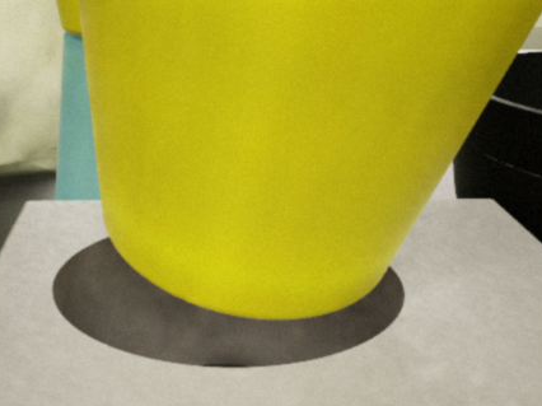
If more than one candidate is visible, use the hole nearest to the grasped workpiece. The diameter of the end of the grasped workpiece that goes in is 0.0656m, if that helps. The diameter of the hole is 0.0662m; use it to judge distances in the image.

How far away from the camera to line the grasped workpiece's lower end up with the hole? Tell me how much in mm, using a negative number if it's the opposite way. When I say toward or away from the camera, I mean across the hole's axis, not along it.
-5.4
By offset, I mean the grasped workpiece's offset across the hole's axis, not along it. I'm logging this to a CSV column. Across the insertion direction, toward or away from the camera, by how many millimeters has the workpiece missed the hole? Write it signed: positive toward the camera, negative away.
-5.4
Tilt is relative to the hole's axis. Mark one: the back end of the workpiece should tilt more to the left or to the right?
left
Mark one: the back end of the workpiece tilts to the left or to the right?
right
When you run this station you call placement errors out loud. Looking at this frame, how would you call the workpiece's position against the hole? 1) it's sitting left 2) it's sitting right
2
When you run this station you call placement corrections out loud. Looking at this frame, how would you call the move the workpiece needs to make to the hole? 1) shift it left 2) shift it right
1
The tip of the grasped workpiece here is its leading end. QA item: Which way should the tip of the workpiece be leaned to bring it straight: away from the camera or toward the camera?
The tip should be leaned 14° toward the camera.
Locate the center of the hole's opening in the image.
(227, 278)
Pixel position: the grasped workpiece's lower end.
(246, 228)
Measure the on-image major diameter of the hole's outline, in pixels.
351
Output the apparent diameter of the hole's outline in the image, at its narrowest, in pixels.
148
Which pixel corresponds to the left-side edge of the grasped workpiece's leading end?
(103, 206)
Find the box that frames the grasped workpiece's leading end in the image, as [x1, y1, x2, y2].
[102, 153, 385, 324]
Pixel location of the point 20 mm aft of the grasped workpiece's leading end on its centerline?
(267, 133)
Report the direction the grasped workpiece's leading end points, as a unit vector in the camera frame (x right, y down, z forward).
[-0.15, 0.70, 0.70]
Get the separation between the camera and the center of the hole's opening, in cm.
14.6 cm
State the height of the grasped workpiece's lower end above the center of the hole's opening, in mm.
8.1
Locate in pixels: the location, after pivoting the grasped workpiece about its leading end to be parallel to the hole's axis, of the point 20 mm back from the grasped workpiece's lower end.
(249, 121)
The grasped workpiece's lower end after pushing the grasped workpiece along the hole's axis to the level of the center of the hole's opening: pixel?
(245, 267)
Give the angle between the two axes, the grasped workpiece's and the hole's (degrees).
16
